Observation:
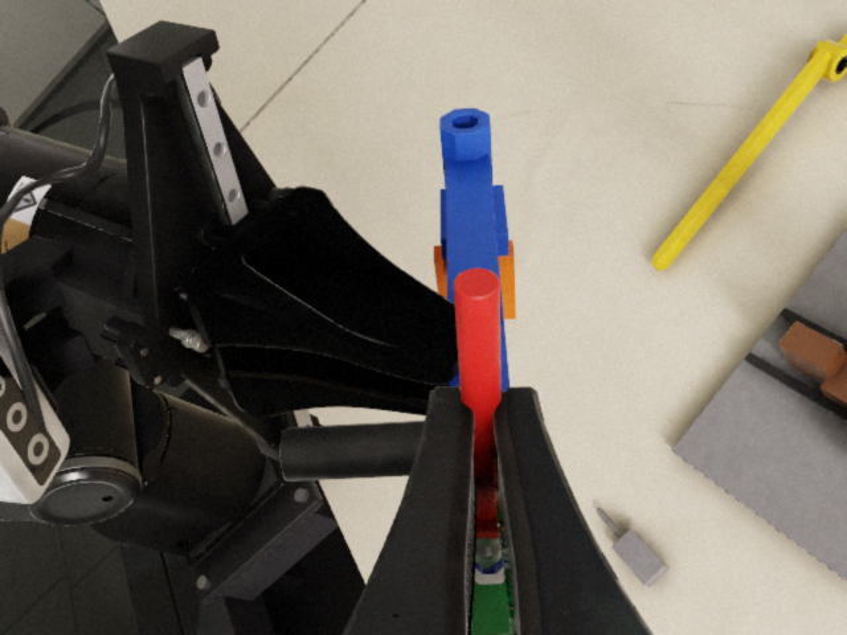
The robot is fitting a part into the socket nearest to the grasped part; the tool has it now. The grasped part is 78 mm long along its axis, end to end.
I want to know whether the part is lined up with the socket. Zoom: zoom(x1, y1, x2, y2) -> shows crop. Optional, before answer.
zoom(420, 485, 570, 635)
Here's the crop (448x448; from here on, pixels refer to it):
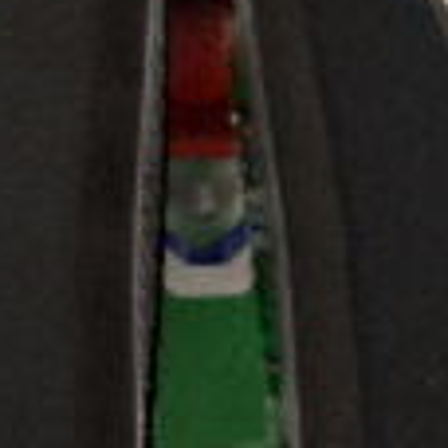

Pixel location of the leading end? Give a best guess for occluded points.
(200, 225)

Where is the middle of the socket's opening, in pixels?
(205, 222)

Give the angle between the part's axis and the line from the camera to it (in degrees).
28 deg

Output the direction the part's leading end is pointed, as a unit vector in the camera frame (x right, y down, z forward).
[0.07, 0.71, 0.70]

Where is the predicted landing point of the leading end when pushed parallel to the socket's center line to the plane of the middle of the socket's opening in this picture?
(201, 246)

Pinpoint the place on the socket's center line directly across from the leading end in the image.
(204, 201)

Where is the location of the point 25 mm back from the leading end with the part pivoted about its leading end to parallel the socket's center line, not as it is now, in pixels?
(187, 29)

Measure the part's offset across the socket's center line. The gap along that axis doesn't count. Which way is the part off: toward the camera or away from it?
Toward the camera, 1.8 mm.

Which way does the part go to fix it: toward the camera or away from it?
Away from the camera, 1.8 mm.

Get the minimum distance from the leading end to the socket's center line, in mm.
1.8 mm
